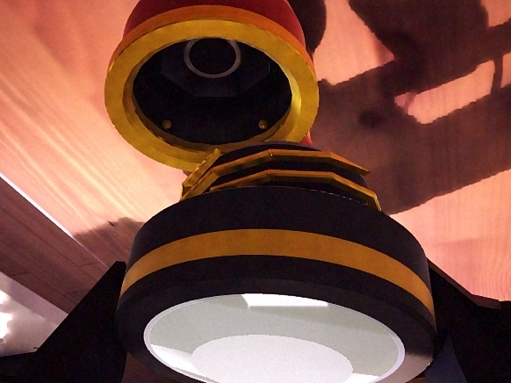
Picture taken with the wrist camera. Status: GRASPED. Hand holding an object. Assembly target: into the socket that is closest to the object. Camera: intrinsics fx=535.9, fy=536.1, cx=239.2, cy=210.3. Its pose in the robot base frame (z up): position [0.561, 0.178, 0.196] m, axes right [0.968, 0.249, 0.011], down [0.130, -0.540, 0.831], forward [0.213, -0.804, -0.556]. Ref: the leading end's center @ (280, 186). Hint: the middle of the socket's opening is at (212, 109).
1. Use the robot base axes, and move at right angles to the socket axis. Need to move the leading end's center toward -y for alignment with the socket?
yes
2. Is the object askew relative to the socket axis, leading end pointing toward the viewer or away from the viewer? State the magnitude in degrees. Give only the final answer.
2° away
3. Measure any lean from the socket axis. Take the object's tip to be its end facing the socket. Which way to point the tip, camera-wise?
Toward the camera.
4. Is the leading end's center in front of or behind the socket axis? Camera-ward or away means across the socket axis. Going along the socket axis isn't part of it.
in front
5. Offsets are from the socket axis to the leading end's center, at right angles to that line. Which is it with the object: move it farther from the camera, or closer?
Move it farther from the camera, 11.5 mm.
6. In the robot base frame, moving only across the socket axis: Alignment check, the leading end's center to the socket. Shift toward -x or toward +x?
-x
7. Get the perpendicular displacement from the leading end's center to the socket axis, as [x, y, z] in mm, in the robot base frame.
[-11.4, -15.0, 0.0]
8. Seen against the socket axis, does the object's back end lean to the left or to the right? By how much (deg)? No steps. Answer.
6° left
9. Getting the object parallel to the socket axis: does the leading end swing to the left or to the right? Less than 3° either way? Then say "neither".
left
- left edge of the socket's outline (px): (125, 110)
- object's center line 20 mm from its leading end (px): (275, 273)
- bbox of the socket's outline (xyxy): [125, 38, 298, 163]
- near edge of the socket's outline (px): (206, 37)
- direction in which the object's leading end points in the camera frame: [0.09, -0.81, 0.58]
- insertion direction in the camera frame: [-0.01, -0.83, 0.56]
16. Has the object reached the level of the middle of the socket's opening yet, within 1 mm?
no
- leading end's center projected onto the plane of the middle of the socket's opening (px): (272, 73)
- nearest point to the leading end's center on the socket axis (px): (209, 218)
